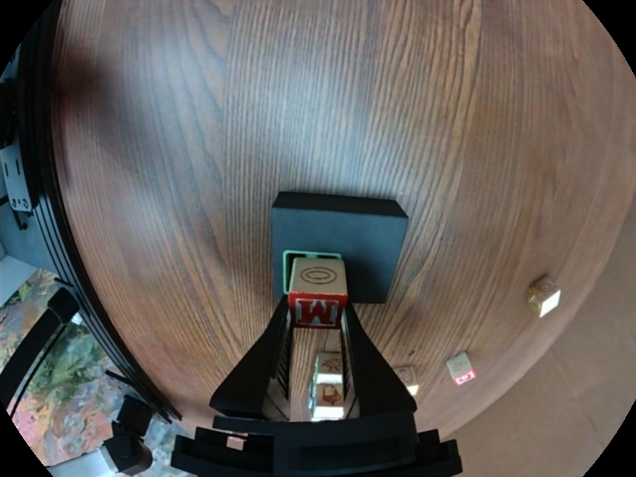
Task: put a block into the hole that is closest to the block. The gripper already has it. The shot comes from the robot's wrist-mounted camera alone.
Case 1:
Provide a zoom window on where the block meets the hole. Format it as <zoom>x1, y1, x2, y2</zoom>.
<zoom>260, 210, 370, 320</zoom>
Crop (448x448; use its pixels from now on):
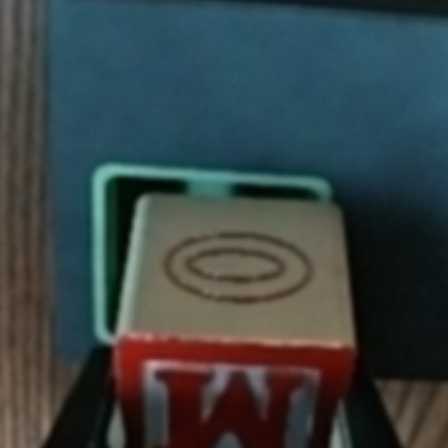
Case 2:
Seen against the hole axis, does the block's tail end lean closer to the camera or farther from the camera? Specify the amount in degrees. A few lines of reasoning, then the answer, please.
Leading end at (236, 272)
30 mm back along its center line: (231, 420)
If it were straight, that would be at (233, 411)
The difference has a component of 9.9 px farther from the camera
At about 5.16 px/mm, that's 9.9 / 5.16 = 1.9 mm
Its tail end leans asin(1.9 / 30) = 4° that way, so its leading end points closer to the camera
So: farther, 4°
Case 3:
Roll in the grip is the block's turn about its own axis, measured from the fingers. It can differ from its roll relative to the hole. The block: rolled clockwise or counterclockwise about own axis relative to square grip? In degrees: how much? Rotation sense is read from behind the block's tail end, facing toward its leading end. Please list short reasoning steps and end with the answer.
Across its leading end, its midline runs from (139, 266) to (332, 276)
Square in the fingers, that would run from (139, 272) to (333, 270)
So it's rolled about 4° clockwise
So: clockwise, 4°
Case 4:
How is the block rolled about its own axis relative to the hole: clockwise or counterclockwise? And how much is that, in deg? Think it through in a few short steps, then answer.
Across its leading end, its midline runs from (139, 266) to (332, 276)
Matched to the hole, that would run from (139, 265) to (332, 277)
So it's rolled about 1° counterclockwise
So: counterclockwise, 1°
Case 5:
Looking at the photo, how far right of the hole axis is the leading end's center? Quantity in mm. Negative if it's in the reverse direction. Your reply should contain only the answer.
4.6
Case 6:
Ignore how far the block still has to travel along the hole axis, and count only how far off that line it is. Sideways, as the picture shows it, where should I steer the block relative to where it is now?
Further left
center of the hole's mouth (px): (206, 267)
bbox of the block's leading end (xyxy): [137, 190, 343, 343]
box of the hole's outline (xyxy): [103, 173, 322, 348]
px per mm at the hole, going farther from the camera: 5.0
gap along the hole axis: 1.2 mm
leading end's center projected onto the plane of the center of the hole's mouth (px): (236, 267)
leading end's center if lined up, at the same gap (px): (206, 271)
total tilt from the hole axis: 4°
